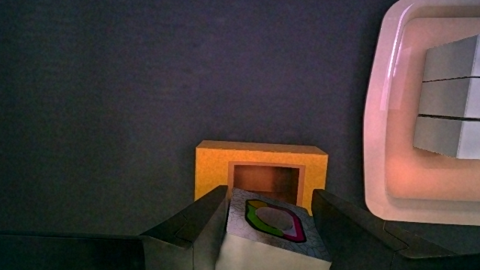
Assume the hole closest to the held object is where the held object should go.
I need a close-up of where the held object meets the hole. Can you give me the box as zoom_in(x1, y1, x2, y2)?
zoom_in(190, 110, 350, 270)
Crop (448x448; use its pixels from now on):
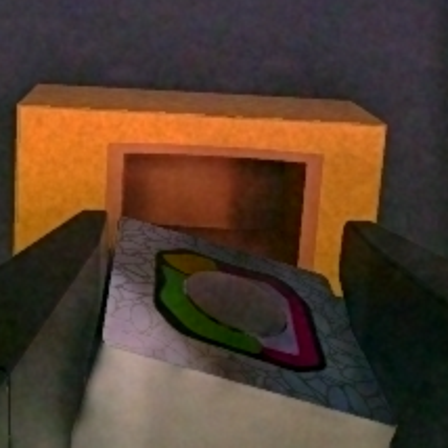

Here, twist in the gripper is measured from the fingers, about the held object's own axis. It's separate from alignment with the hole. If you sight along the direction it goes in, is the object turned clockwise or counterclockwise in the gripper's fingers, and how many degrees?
Clockwise, 14.8 degrees

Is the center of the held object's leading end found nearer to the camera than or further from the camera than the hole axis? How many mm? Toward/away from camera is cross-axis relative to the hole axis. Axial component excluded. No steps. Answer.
3.1 mm further

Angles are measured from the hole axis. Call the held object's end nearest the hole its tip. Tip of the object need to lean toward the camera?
No

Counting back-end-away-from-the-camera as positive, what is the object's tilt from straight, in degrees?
2.6 degrees

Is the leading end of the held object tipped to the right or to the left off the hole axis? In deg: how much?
1.2° right

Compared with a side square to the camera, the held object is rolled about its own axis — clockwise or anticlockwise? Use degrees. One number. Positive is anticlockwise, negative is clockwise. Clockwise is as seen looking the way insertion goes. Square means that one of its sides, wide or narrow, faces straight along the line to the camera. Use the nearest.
-23.8

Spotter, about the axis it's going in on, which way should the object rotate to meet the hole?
Counterclockwise

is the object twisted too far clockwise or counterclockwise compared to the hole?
clockwise
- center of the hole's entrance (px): [211, 210]
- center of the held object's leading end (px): [204, 298]
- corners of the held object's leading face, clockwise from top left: [119, 214], [326, 275], [286, 379], [86, 321]
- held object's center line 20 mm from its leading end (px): [213, 370]
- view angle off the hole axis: 20.6°
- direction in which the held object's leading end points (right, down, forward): [0.03, -0.19, 0.98]
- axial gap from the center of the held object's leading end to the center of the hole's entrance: 33.6 mm
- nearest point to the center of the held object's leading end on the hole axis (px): [227, 277]
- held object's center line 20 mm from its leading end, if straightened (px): [215, 364]
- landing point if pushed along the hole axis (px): [193, 227]
